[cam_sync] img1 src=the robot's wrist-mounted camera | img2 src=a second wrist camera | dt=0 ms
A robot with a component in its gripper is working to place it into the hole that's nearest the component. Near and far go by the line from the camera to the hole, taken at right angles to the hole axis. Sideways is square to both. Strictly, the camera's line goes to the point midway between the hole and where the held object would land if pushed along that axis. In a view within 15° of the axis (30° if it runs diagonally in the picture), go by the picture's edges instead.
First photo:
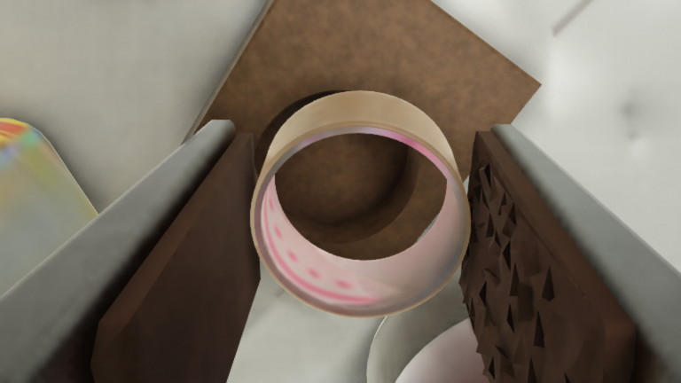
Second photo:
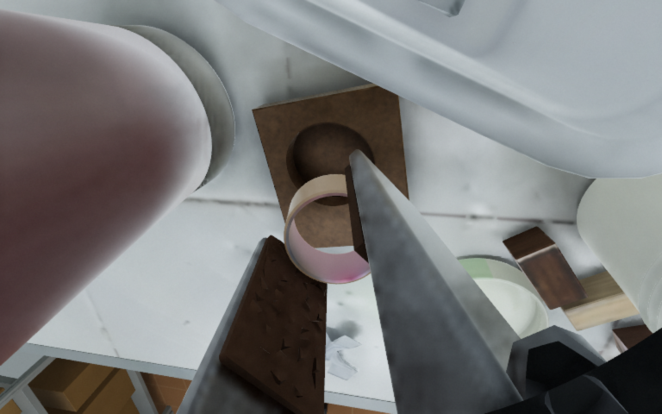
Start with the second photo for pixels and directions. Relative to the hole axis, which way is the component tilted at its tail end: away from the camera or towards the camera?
towards
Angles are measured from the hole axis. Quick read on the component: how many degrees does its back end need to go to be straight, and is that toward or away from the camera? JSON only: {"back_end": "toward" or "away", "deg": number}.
{"back_end": "away", "deg": 8}
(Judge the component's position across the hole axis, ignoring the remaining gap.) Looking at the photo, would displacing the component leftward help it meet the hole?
Yes
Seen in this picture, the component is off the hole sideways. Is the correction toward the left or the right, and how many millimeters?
Toward the left, 10.1 mm
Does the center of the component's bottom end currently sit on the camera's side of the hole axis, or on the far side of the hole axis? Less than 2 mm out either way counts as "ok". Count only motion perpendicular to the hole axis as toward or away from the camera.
far side
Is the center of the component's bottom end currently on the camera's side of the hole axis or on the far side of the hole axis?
far side
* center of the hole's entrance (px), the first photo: (337, 172)
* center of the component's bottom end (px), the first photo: (359, 185)
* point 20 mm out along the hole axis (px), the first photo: (351, 215)
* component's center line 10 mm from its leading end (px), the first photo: (358, 211)
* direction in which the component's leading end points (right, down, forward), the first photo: [0.04, -0.39, 0.92]
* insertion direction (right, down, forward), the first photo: [-0.14, -0.44, 0.89]
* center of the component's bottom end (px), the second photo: (336, 216)
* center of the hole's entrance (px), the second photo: (329, 165)
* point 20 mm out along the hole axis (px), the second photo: (319, 184)
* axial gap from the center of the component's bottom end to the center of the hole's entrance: 29.6 mm
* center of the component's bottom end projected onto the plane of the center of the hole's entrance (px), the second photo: (347, 183)
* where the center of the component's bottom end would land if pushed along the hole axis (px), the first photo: (335, 126)
